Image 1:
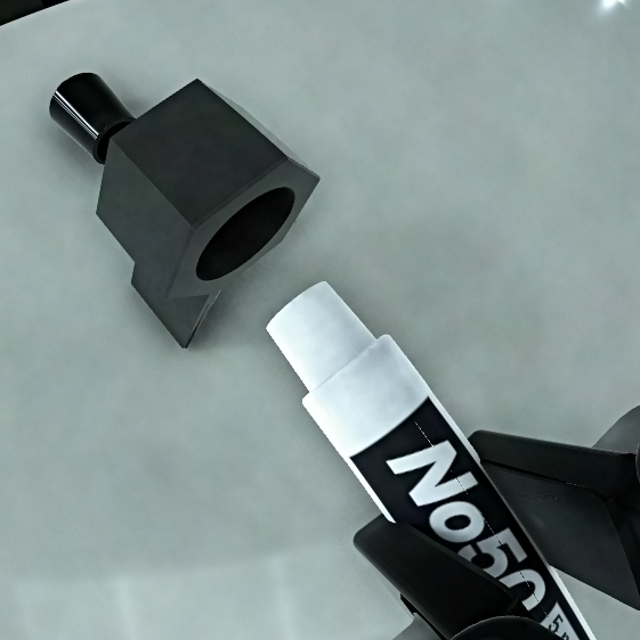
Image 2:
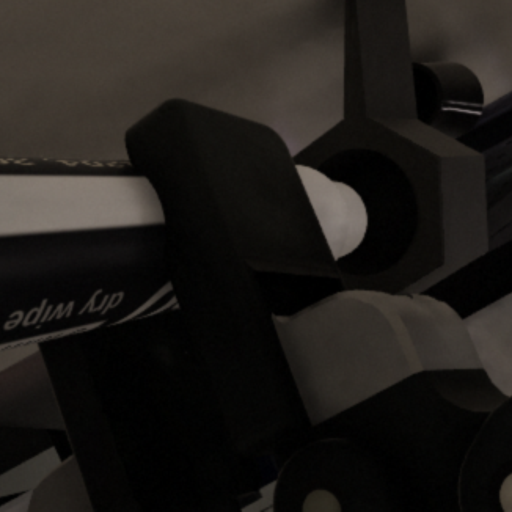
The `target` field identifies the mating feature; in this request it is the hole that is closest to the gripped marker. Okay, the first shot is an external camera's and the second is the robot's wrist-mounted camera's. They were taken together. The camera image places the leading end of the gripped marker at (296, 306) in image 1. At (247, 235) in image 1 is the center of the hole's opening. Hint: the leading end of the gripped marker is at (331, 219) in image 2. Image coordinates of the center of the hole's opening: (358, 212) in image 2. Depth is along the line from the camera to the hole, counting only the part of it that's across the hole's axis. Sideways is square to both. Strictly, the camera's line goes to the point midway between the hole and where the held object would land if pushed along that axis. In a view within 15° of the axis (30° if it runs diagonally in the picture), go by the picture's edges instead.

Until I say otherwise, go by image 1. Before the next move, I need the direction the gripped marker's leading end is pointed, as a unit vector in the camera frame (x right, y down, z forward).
[-0.56, -0.77, 0.30]

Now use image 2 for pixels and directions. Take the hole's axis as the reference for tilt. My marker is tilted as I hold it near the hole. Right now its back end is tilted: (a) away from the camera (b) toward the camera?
b

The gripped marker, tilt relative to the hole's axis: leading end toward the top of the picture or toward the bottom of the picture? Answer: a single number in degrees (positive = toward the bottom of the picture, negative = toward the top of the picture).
1

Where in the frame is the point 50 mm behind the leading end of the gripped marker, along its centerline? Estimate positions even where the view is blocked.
(144, 238)

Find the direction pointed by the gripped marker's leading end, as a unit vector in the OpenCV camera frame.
[0.45, -0.02, 0.89]

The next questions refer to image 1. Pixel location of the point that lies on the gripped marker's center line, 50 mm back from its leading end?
(478, 553)

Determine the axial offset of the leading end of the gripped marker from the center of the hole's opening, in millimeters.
14.9 mm

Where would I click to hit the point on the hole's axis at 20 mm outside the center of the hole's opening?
(327, 323)

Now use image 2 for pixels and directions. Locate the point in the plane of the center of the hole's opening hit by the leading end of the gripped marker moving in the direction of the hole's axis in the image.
(373, 213)

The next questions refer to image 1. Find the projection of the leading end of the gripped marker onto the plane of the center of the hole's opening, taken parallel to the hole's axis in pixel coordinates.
(236, 240)

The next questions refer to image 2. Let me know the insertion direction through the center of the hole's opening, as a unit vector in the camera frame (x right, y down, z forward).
[0.50, -0.05, 0.87]

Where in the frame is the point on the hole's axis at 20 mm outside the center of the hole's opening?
(300, 220)

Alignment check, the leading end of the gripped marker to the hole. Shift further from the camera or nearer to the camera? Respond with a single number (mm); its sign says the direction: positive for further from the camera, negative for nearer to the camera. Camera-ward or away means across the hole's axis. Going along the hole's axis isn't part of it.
2.7

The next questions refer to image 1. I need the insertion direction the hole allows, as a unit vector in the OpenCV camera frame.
[-0.61, -0.74, 0.29]
